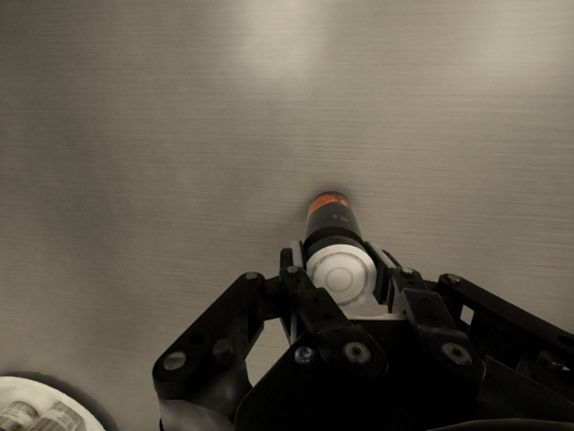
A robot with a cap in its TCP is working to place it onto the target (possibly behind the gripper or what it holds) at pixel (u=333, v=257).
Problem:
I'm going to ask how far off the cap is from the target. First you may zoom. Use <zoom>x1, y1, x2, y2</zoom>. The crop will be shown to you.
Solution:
<zoom>280, 200, 420, 340</zoom>
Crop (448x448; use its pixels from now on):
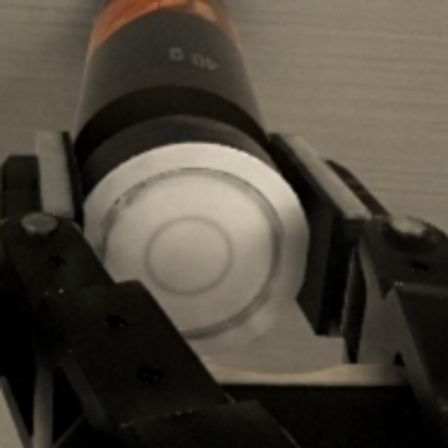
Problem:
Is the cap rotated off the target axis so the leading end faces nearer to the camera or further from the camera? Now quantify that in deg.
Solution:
Further, 3 degrees
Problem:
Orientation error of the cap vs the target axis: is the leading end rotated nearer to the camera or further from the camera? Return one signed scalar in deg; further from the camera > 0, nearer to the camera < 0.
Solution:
3
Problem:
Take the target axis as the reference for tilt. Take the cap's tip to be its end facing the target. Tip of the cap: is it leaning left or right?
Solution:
Left.
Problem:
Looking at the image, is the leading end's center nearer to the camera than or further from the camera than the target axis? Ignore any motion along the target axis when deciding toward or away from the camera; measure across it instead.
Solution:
Further
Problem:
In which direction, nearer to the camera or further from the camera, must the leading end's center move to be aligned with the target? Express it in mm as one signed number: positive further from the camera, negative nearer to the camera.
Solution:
-2
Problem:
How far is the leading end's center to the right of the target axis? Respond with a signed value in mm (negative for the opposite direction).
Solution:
0
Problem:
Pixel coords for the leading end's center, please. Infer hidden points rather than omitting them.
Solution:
(175, 220)
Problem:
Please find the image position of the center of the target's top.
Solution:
(170, 183)
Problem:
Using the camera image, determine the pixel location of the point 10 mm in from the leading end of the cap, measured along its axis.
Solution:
(185, 248)
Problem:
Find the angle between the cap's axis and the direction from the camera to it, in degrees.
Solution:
30 degrees
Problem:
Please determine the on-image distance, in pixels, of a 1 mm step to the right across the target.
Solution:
5.3
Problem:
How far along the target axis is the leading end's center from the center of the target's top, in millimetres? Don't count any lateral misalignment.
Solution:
10 mm
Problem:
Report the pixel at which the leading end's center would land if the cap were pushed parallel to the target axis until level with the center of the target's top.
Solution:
(173, 193)
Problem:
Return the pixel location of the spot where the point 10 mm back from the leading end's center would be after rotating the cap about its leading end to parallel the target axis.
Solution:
(177, 251)
